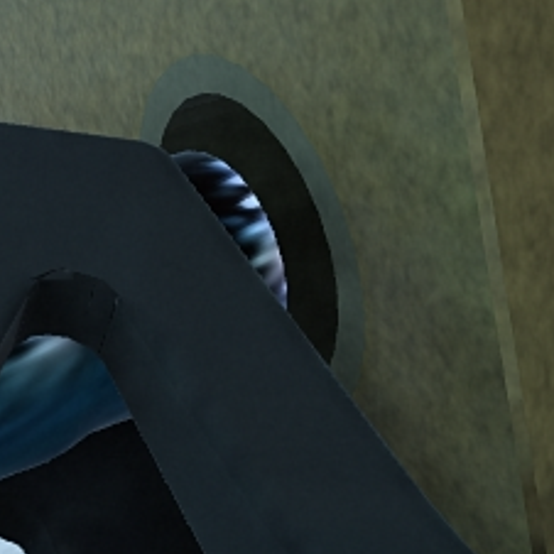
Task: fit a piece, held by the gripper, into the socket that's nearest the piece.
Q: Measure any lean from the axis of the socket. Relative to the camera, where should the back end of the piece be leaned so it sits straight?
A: Away from the camera
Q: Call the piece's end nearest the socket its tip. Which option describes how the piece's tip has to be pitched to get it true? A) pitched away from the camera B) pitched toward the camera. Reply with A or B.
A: B
